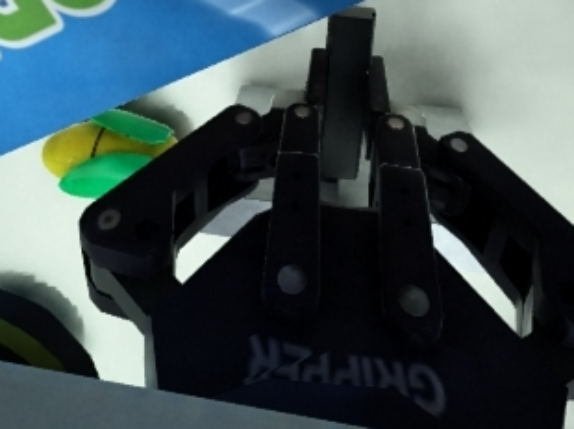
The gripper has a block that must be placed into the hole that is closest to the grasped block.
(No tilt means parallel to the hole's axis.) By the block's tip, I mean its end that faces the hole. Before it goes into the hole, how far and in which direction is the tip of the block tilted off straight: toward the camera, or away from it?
3.4° toward the camera
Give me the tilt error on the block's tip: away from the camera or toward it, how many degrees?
Toward the camera, 3.4°
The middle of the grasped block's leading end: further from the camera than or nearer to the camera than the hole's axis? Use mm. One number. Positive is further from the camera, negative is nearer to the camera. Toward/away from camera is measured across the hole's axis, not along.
-2.8
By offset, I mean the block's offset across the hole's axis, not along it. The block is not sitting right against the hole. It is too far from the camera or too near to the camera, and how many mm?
Too near to the camera, by 2.8 mm.
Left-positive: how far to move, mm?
8.6 mm
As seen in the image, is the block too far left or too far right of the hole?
Too far right
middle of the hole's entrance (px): (314, 177)
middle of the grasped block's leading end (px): (336, 165)
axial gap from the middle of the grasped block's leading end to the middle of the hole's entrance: 10.0 mm
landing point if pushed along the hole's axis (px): (334, 185)
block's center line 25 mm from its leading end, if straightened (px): (341, 112)
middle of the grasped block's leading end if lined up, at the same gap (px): (316, 157)
